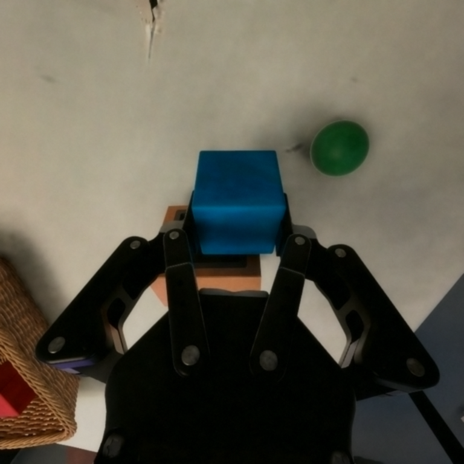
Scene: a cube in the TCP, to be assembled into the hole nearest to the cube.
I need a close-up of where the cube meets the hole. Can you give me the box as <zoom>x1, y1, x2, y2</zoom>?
<zoom>110, 150, 320, 360</zoom>
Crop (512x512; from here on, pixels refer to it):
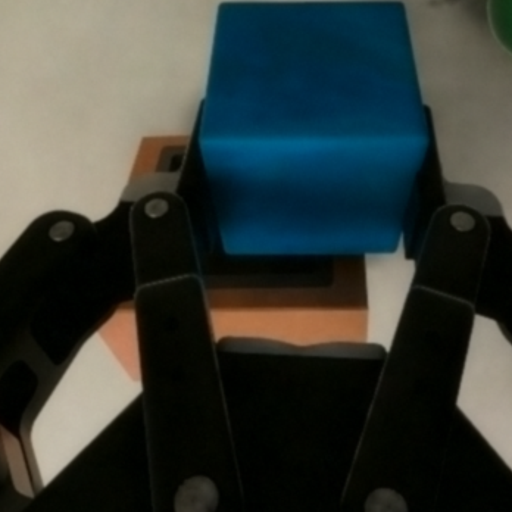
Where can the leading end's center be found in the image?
(309, 186)
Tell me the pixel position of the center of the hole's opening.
(236, 207)
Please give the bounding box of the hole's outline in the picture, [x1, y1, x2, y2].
[140, 149, 317, 276]
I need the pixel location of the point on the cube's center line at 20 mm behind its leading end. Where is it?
(310, 144)
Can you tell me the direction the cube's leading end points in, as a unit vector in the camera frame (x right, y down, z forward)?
[0.01, 0.57, 0.82]
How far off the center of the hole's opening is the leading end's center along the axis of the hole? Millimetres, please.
9.0 mm
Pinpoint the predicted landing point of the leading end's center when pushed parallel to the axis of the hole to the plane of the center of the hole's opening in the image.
(311, 205)
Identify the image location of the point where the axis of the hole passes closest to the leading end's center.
(232, 188)
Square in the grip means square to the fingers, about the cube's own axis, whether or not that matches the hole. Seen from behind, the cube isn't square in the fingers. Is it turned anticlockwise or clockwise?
anticlockwise
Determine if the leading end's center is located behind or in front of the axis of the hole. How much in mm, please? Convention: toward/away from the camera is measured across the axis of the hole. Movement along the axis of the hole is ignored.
4.4 mm in front
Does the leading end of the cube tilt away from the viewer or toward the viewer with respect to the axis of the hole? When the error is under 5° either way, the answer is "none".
Away
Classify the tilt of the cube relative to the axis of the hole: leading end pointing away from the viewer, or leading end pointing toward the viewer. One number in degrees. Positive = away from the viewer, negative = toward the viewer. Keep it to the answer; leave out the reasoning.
7
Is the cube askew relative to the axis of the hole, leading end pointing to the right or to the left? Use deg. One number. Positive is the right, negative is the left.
-3
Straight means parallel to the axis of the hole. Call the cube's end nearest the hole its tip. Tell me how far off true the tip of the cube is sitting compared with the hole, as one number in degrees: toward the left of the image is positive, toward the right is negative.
3°
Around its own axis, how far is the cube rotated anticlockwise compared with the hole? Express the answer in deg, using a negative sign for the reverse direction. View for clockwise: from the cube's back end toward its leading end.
1
